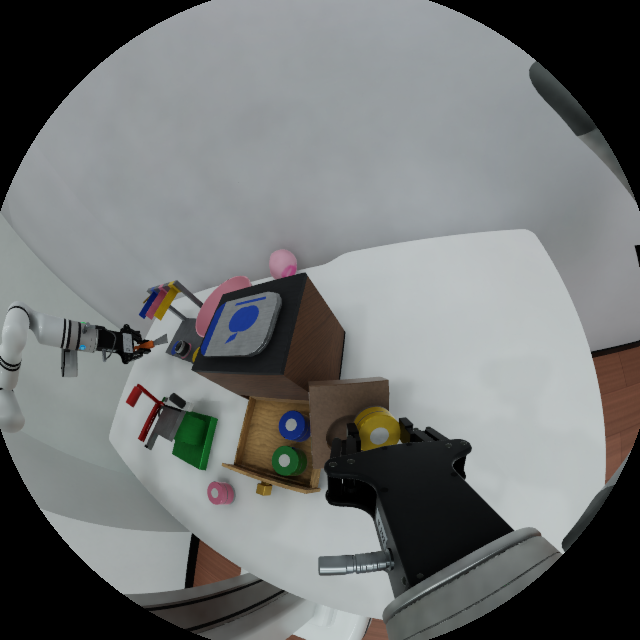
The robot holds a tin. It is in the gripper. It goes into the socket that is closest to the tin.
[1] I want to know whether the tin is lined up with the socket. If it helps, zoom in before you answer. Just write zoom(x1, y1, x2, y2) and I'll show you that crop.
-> zoom(250, 360, 420, 530)
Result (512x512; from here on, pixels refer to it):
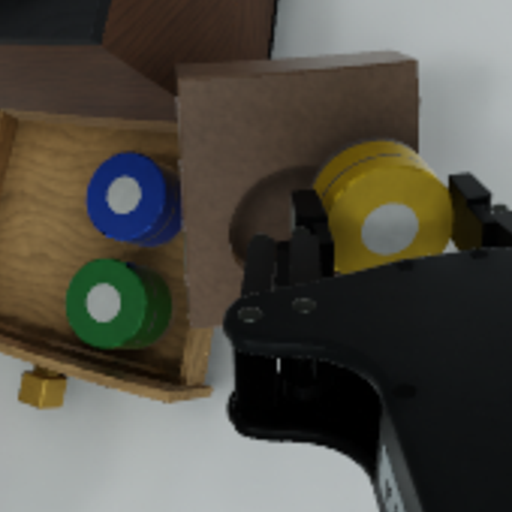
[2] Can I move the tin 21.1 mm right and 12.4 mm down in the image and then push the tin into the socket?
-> No. That move goes the wrong way. Tilt the tin's rear end 5° right and 3° up in the image, pivoting on its leading end. Shift the tin 21.1 mm left and 12.4 mm down in the image. Then slide it straight in.
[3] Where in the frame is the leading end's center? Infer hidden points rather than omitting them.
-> [369, 193]
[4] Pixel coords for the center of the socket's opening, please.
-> [299, 230]
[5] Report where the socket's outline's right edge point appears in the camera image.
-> [366, 224]
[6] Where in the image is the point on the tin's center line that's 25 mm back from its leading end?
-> [388, 226]
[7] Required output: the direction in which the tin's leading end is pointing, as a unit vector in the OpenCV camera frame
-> [0.01, 0.05, 1.00]
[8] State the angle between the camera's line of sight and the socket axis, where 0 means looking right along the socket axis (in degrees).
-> 26°
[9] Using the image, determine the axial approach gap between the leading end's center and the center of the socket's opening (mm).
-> 3.9 mm
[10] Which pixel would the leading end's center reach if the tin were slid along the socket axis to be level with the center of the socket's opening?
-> [366, 189]
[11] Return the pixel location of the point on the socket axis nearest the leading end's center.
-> [301, 235]
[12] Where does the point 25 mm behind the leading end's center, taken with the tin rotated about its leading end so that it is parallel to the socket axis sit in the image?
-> [396, 221]
